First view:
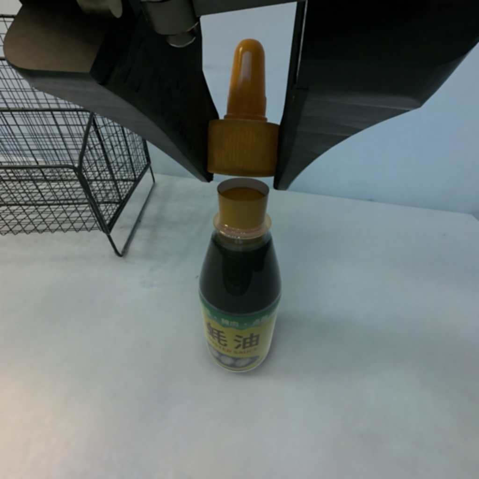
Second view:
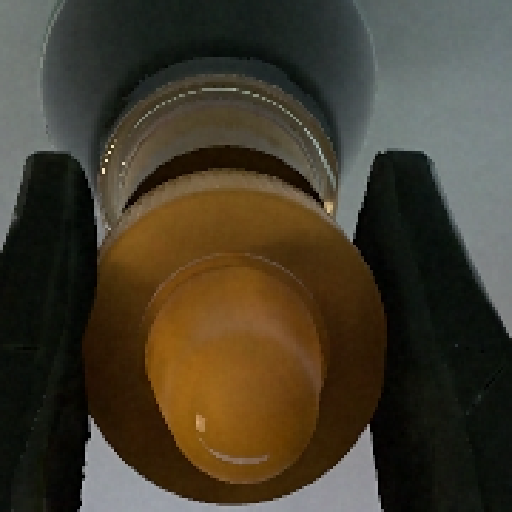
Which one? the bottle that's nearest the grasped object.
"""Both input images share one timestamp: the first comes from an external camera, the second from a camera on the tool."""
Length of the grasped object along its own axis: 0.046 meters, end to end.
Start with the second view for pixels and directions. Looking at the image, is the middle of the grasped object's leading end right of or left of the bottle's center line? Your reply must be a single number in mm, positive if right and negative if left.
-0.4
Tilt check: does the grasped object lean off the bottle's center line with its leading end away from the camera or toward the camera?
Away
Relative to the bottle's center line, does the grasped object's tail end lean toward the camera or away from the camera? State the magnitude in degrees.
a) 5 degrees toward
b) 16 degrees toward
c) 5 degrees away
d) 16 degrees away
b
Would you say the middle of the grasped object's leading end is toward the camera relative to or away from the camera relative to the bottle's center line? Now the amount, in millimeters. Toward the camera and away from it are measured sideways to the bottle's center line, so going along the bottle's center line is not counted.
3.2 mm away
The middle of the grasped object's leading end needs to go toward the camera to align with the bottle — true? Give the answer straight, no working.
Yes
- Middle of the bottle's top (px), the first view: (243, 188)
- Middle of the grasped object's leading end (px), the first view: (242, 172)
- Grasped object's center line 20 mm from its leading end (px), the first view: (245, 121)
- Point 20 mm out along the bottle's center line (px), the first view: (244, 144)
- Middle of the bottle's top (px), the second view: (224, 250)
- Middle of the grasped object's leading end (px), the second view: (226, 311)
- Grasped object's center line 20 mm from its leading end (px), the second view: (232, 348)
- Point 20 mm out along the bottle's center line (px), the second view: (232, 331)
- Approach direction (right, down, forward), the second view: [-0.02, -0.22, 0.98]
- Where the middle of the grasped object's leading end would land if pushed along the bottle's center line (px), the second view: (223, 276)
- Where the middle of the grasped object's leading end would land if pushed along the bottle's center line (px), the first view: (241, 191)
